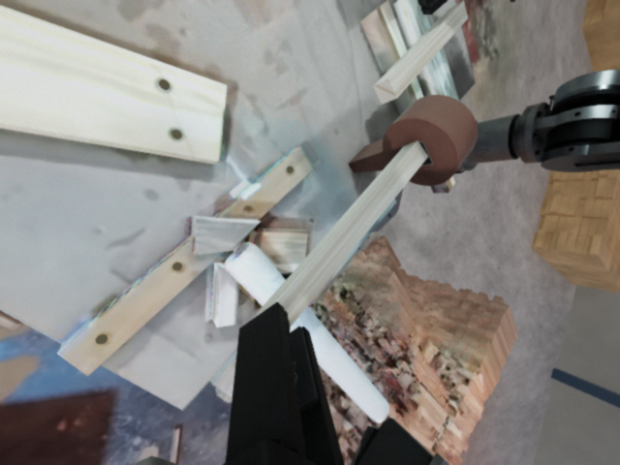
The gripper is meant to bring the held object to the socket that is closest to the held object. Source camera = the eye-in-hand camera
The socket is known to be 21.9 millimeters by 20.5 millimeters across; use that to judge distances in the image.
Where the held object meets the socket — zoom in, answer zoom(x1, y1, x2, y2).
zoom(350, 110, 450, 210)
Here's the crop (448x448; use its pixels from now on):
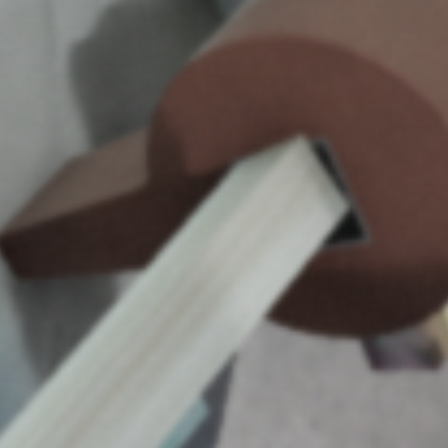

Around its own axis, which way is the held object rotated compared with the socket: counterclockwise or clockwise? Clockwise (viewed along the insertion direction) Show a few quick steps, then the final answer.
Across its leading end, its midline runs from (268, 148) to (317, 220)
Matched to the socket, that would run from (275, 146) to (310, 222)
So it's rolled about 10° counterclockwise
So: Counterclockwise

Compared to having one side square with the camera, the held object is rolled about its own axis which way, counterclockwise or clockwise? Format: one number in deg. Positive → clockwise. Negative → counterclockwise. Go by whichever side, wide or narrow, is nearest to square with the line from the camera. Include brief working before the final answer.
Across its leading end, its midline runs from (268, 148) to (317, 220)
Square to the camera, that would run from (257, 157) to (329, 212)
So it's rolled about 23° clockwise
So: 23

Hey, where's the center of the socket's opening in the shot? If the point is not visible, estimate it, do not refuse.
(299, 201)

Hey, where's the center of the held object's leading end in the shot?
(293, 184)

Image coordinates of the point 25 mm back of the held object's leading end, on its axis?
(228, 262)

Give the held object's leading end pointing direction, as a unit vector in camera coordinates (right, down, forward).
[0.64, -0.70, 0.33]

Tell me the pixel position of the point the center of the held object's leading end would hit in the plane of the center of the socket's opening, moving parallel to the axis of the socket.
(293, 184)

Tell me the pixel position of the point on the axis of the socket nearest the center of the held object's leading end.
(298, 201)
